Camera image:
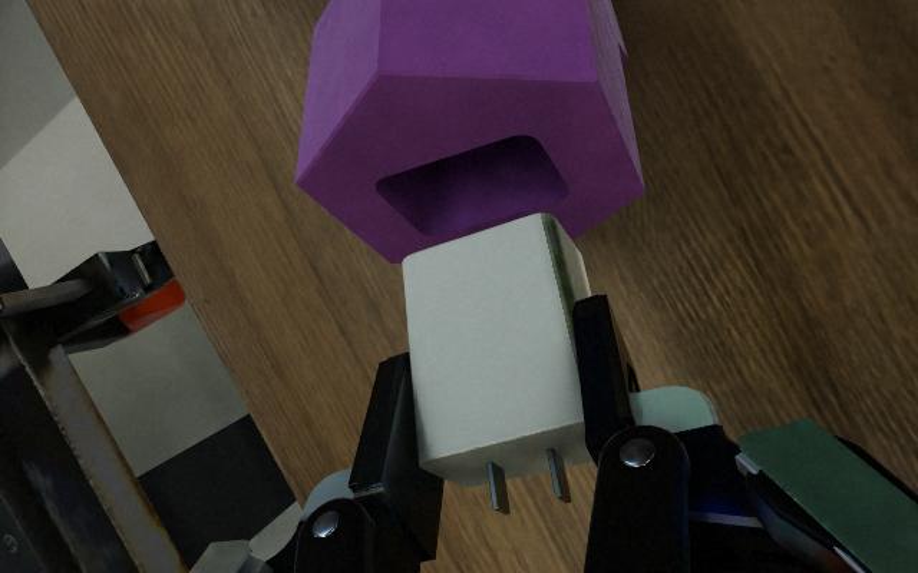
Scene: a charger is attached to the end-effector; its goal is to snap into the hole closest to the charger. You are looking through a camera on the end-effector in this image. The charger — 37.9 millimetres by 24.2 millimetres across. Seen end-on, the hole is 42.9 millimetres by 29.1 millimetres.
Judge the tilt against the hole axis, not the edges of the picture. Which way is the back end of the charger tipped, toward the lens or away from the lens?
Toward the lens
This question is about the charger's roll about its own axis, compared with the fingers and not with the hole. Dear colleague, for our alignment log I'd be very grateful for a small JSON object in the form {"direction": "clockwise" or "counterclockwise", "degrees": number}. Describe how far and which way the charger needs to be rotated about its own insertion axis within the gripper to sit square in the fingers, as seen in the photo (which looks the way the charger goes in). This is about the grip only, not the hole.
{"direction": "clockwise", "degrees": 2}
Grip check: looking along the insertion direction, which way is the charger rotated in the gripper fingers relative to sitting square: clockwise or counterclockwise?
Counterclockwise
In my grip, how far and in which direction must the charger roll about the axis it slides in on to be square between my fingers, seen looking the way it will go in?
2° clockwise
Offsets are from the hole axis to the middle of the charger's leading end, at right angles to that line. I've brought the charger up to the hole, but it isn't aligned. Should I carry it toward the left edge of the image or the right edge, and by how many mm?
The left edge, 4.0 mm
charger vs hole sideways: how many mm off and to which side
4.0 mm, right
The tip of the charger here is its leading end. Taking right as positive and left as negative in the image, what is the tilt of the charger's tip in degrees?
-5°
